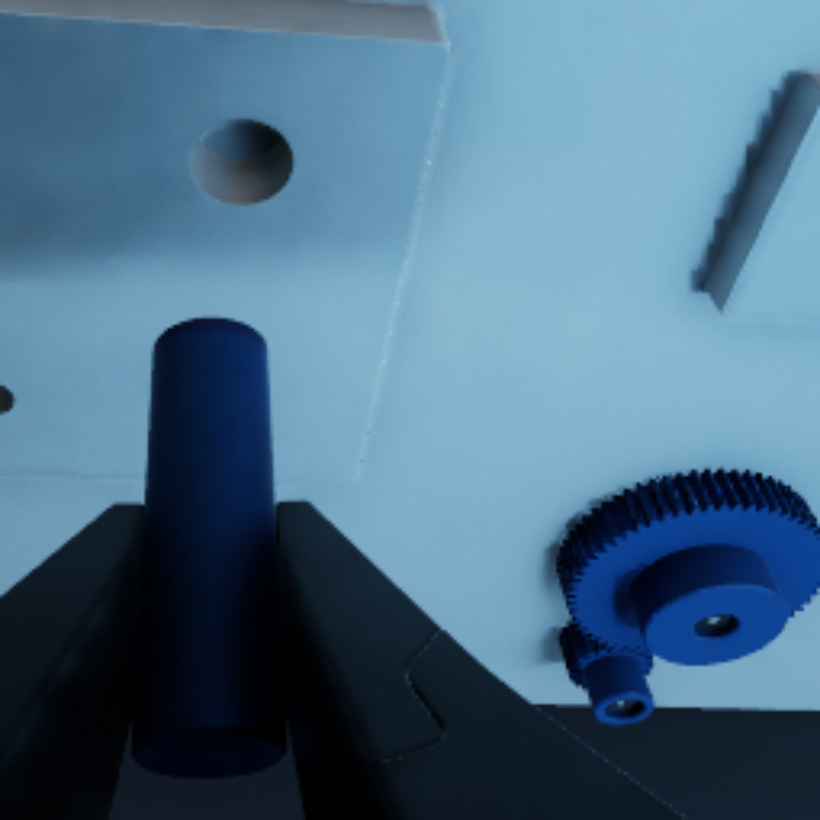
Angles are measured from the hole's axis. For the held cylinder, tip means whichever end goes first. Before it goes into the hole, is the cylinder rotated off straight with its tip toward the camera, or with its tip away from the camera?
It's rotated with its tip toward the camera.
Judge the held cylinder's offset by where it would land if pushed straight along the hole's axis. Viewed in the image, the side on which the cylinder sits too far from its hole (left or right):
Left
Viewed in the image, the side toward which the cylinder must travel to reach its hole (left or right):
Right
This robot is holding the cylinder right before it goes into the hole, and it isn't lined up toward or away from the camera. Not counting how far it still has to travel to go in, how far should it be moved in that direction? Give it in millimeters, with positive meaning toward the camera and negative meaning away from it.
+6.5 mm
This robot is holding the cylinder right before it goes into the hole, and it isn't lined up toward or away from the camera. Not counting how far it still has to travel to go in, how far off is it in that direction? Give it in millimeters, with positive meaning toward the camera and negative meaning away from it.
-6.5 mm
